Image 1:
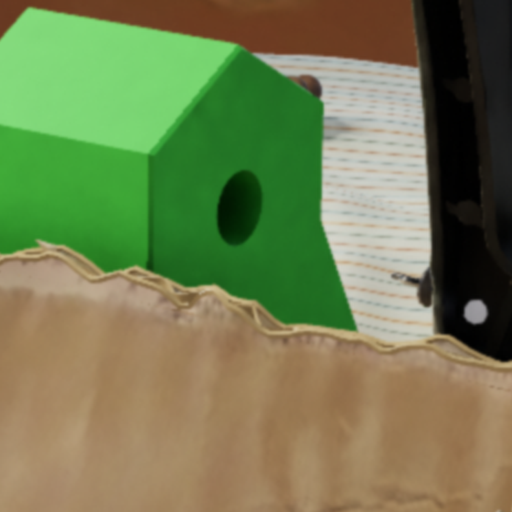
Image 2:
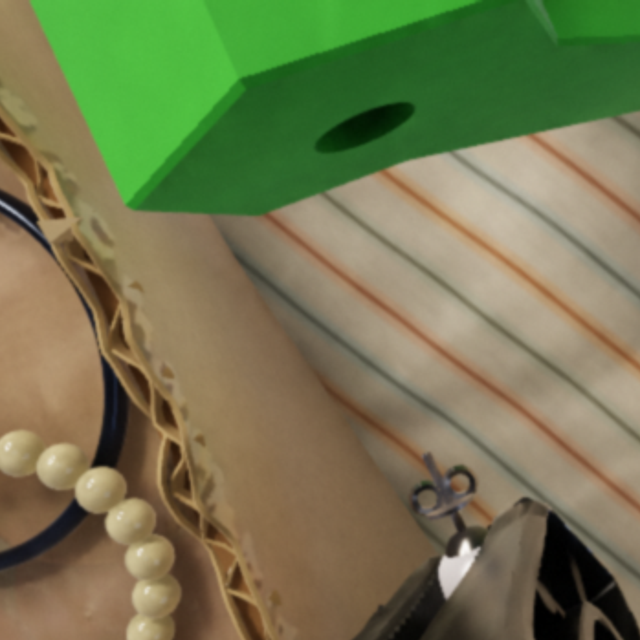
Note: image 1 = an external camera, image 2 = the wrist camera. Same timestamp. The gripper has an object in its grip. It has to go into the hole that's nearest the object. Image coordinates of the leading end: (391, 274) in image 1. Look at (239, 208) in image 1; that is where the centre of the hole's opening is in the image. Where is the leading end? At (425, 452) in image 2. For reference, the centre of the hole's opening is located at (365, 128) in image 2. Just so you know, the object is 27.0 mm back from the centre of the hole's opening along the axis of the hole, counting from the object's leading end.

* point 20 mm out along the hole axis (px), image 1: (379, 236)

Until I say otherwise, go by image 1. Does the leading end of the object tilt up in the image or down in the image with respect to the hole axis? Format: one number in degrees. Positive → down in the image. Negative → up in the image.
-4.1

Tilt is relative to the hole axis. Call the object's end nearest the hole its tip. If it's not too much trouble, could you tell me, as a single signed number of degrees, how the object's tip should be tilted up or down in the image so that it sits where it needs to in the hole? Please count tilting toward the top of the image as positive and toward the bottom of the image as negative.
-4.1°

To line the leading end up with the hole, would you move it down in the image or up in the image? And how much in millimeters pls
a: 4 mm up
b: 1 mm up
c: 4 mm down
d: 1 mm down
a

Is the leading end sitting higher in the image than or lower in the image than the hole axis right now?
lower
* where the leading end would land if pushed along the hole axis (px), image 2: (297, 170)
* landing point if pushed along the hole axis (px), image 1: (200, 234)
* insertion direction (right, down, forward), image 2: [-0.40, -0.91, -0.06]
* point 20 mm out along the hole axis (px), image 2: (464, 349)

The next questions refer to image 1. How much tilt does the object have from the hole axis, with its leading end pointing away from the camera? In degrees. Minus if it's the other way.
-0.8

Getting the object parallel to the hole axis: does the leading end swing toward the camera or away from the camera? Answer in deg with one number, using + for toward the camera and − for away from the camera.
-0.8
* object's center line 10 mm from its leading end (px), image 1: (465, 296)

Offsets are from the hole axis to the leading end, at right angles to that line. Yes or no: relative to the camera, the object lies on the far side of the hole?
No

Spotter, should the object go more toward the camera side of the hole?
No
